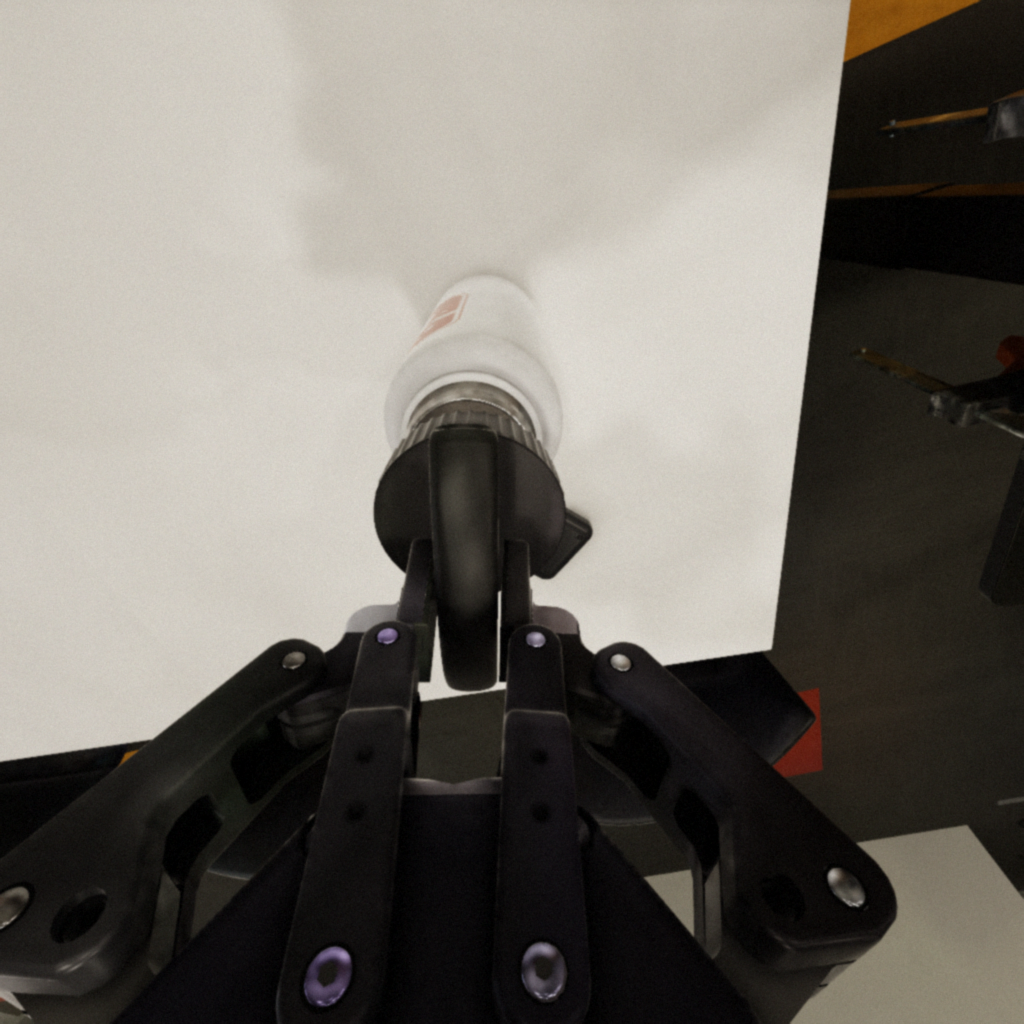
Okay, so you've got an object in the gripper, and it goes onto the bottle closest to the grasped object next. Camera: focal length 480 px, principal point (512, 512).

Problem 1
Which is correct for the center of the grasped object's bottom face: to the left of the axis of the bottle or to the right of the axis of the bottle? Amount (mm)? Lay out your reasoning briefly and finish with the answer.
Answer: Leading end at (472, 492), bottle at (469, 459)
Gap along the axis ≈ 26.8 mm
Pushed straight on, it lands at (475, 461)
Its miss has a component of 6.4 px right
Scale that way ≈ 2.27 px/mm
Offset = 6.4 / 2.27 = 2.8 mm
So: Right, 2.8 mm
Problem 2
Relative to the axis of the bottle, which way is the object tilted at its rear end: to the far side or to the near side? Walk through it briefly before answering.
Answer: If it were straight, the object would be seen about 31° from end-on
It's seen about 28° from end-on
Its rear end leans 31 - 28 = 3° to the near side, so its leading end points to the far side
So: Near side
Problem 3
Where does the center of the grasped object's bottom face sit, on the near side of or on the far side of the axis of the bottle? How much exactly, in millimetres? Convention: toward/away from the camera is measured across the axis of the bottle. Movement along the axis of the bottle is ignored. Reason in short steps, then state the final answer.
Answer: Leading end at (472, 492), bottle at (469, 459)
Gap along the axis ≈ 26.8 mm
Pushed straight on, it lands at (475, 461)
Its miss has a component of 0.3 px to the far side
Scale that way ≈ 2.01 px/mm
Offset = 0.3 / 2.01 = 0.1 mm
So: Far side, 0.1 mm
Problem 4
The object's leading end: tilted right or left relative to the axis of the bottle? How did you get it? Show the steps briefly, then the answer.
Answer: Leading end at (472, 492)
50 mm back along its center line: (468, 569)
If it were straight, that would be at (463, 576)
The difference has a component of 4.5 px right
At about 3.25 px/mm, that's 4.5 / 3.25 = 1.4 mm
Its rear end leans asin(1.4 / 50) = 2° that way, so its leading end points left
So: Left
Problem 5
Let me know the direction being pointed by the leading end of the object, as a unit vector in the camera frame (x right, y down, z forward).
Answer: [-0.05, -0.51, 0.86]
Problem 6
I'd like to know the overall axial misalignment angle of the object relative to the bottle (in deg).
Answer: 4°
